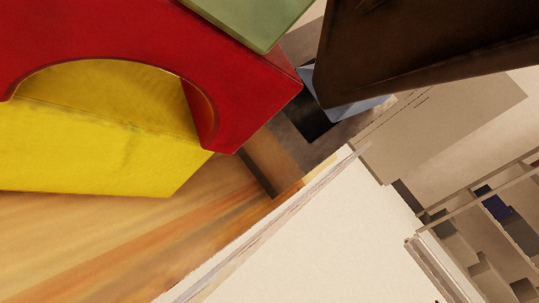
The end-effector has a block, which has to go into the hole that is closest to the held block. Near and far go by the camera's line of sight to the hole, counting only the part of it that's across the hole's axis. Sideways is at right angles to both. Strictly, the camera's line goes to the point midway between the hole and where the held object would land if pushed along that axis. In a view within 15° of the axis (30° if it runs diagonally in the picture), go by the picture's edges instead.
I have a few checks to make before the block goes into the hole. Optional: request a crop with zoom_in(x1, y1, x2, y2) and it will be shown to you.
zoom_in(190, 0, 420, 230)
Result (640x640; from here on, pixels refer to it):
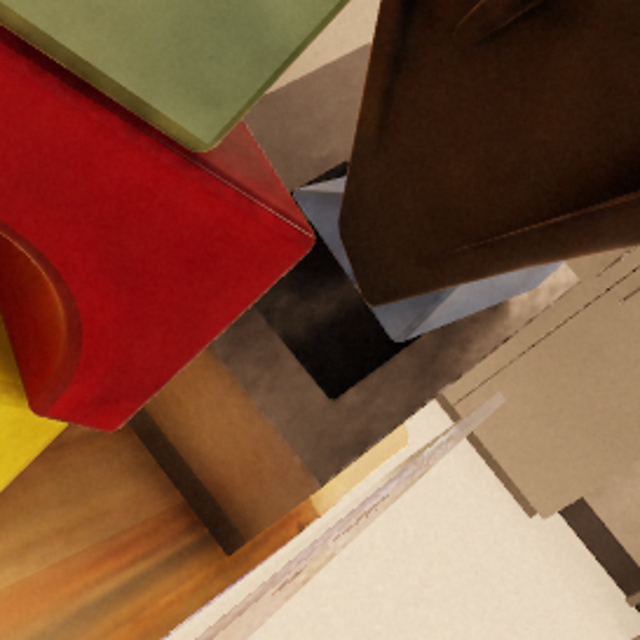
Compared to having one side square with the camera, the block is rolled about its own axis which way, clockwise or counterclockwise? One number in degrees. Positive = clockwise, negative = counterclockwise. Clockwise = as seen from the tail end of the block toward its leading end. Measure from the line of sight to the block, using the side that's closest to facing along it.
+24
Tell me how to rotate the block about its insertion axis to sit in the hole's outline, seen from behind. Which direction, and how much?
Counterclockwise, 10 degrees
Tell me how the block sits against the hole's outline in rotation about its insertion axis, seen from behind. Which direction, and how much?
Clockwise, 10 degrees
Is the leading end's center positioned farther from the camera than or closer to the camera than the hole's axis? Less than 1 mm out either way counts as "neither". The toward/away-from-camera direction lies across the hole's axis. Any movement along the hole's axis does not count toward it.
farther
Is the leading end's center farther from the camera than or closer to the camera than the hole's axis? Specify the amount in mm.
9.9 mm farther
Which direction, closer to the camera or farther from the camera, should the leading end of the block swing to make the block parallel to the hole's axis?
farther
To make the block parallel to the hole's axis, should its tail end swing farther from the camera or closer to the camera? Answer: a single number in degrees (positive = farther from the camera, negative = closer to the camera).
-8
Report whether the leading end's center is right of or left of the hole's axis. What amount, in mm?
5.9 mm right
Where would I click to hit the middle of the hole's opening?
(340, 272)
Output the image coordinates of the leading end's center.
(413, 245)
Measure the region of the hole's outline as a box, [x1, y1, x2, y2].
[202, 158, 469, 402]
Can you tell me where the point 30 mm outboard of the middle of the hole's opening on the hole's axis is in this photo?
(438, 141)
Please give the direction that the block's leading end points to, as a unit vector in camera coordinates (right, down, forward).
[-0.30, 0.45, 0.84]
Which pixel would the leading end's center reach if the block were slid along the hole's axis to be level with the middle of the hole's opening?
(404, 255)
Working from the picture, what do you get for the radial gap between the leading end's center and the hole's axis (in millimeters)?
11.6
